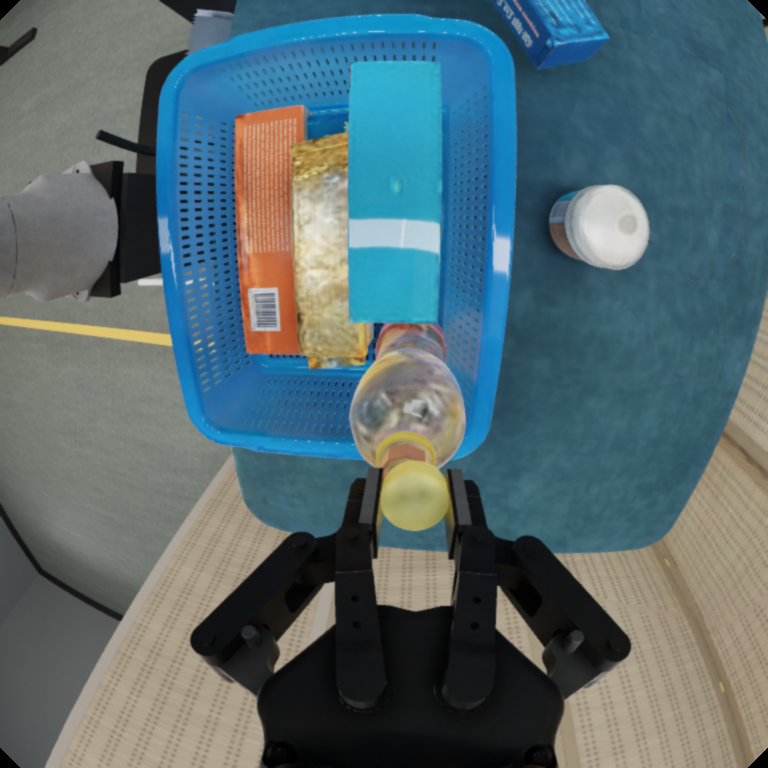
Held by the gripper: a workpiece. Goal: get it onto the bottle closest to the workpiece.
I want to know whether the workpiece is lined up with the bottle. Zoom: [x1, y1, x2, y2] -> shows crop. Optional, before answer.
[360, 430, 480, 550]
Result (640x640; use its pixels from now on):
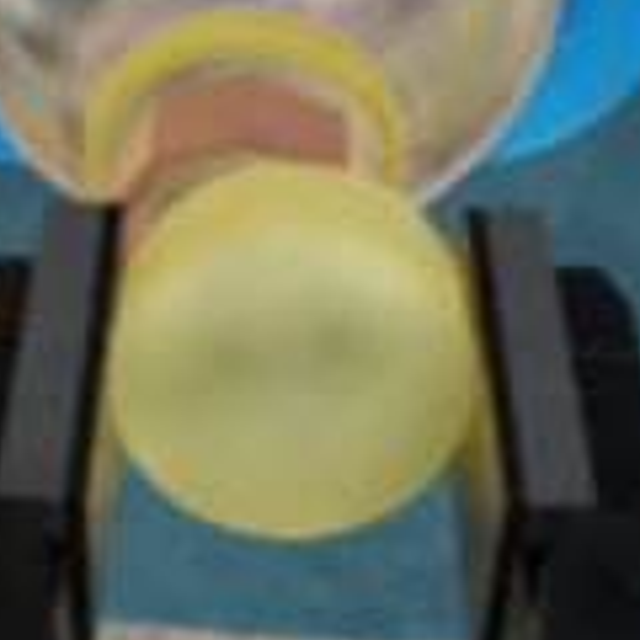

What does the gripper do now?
Tilt the workpiece's rear end 14 degrees away from the camera, pivoting on its leading end. Shift the workpiece 0.47 cm left and 0.20 cm toward the camera. Then push it straight on.
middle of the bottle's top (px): (239, 245)
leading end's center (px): (292, 314)
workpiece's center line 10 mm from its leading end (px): (291, 369)
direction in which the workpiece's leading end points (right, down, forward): [0.08, -0.18, 0.98]
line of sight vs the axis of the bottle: 39 degrees
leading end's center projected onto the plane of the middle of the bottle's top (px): (293, 265)
